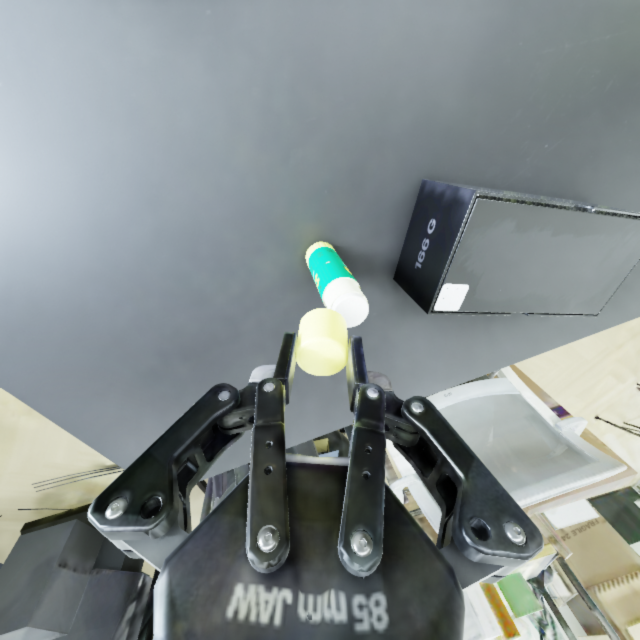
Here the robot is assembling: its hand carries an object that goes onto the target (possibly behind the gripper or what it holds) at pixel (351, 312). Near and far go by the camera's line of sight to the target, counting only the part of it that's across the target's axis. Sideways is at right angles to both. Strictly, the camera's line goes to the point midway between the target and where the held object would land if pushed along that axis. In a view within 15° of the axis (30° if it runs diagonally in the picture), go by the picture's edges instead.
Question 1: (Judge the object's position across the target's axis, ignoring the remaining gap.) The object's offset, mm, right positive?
-20.9 mm
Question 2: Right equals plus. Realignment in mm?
20.9 mm
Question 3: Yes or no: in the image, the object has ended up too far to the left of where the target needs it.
Yes
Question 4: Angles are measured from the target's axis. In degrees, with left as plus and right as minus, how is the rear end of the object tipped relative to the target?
+14°
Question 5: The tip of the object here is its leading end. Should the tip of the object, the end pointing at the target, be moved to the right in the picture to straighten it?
No
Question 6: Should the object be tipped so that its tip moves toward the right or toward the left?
Its tip should move toward the left.
